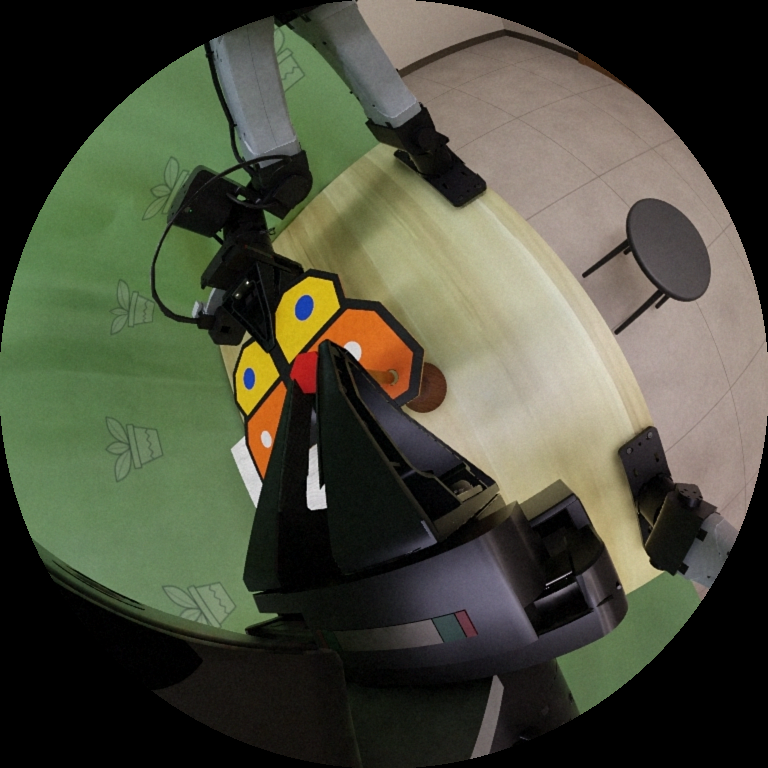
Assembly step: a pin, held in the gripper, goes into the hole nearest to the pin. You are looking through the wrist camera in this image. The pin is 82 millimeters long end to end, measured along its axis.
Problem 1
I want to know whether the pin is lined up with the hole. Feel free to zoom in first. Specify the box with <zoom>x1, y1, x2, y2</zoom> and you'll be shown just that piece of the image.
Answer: <zoom>340, 340, 440, 440</zoom>
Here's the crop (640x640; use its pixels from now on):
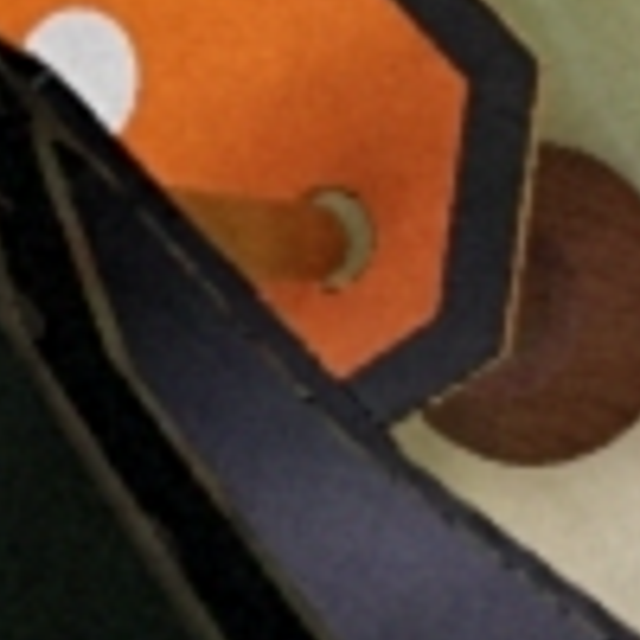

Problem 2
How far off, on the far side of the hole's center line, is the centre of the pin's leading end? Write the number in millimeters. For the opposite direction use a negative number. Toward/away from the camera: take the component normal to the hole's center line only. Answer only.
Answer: +0.7

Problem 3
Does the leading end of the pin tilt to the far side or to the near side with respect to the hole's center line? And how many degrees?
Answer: Far side, 3.8°

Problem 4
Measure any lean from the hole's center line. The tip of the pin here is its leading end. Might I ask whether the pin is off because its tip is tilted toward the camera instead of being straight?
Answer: No

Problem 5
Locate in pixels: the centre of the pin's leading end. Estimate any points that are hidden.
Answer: [317, 243]

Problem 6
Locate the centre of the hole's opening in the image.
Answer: [327, 238]

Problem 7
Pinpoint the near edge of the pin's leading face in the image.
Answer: [355, 243]

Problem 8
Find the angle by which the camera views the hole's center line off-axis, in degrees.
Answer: 25.1°

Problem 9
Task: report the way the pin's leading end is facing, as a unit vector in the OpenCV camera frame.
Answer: [0.39, 0.00, 0.92]

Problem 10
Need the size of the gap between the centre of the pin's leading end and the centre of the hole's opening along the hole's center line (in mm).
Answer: 0.7 mm

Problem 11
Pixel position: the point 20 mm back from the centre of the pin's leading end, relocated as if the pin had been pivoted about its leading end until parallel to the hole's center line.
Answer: [221, 244]

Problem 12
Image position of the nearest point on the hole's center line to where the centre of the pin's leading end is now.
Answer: [323, 238]

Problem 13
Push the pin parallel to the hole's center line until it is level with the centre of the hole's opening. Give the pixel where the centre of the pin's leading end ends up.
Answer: [320, 243]
